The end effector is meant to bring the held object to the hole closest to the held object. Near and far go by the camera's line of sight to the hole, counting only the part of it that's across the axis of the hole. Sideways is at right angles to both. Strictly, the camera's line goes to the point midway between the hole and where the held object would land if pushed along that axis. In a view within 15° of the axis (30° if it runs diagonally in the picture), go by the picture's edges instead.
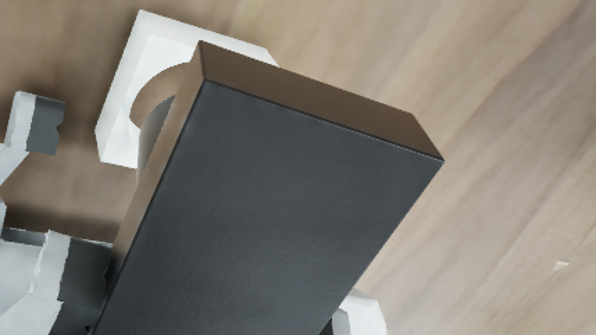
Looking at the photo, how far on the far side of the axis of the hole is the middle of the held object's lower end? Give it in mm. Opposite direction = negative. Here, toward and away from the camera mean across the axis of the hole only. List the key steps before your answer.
Leading end at (199, 143), hole at (191, 118)
Gap along the axis ≈ 22.1 mm
Pushed straight in, it lands at (184, 105)
Its miss has a component of 14.2 px towards the camera
Scale that way ≈ 2.58 px/mm
Offset = 14.2 / 2.58 = 5.5 mm
Answer: -5.5

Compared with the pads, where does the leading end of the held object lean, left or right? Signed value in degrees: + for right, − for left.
0

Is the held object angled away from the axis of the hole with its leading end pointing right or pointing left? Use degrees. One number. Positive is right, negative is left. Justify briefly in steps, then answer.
Leading end at (199, 143)
50 mm back along its center line: (210, 258)
If it were straight, that would be at (249, 262)
The difference has a component of 33.8 px left
At about 4.38 px/mm, that's 33.8 / 4.38 = 7.7 mm
Its tail end leans asin(7.7 / 50) = 9° that way, so its leading end points right
Answer: 9

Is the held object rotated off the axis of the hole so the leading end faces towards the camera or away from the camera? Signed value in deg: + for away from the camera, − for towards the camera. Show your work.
Leading end at (199, 143)
50 mm back along its center line: (210, 258)
If it were straight, that would be at (249, 262)
The difference has a component of 15.3 px towards the camera
At about 3.01 px/mm, that's 15.3 / 3.01 = 5.1 mm
Its tail end leans asin(5.1 / 50) = 6° that way, so its leading end points away from the camera
Answer: 6
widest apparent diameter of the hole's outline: 125 px
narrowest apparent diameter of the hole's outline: 104 px
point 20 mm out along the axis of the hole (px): (205, 152)
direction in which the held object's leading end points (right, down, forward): [-0.01, -0.55, 0.83]
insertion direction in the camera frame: [-0.19, -0.58, 0.80]
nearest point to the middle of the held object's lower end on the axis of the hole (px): (207, 156)
